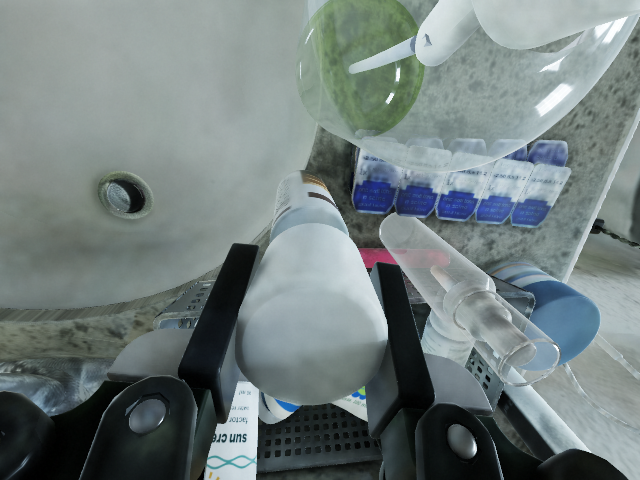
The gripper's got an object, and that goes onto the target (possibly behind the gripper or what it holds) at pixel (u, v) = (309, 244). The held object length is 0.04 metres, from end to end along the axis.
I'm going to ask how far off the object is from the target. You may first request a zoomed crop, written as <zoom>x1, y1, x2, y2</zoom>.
<zoom>120, 110, 430, 420</zoom>
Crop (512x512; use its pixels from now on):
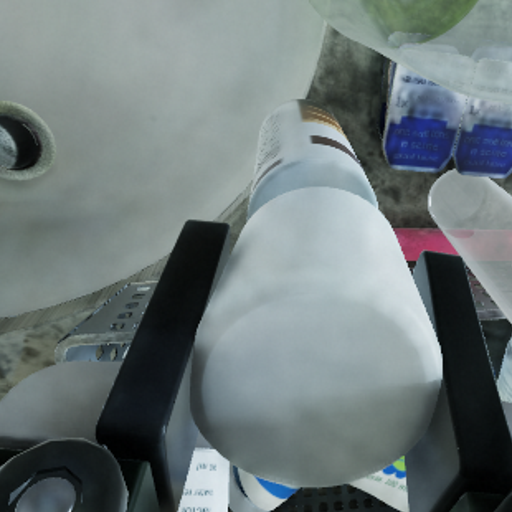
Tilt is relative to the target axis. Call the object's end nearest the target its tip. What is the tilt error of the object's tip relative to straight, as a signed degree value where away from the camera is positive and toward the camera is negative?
+7°
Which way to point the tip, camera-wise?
Toward the camera.
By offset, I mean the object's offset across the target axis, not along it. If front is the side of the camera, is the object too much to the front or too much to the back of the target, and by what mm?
Too much to the front, 2 mm.
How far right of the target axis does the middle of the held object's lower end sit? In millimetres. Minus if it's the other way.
-1
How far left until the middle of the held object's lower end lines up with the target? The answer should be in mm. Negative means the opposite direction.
-1
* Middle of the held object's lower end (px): [317, 265]
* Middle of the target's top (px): [313, 221]
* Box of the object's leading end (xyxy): [233, 186, 399, 337]
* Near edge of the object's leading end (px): [306, 185]
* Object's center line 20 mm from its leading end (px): [316, 314]
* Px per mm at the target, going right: 3.8
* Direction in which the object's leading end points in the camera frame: [-0.02, -0.31, 0.95]
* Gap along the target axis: 26 mm
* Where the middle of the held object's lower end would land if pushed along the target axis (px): [310, 214]
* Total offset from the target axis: 2 mm
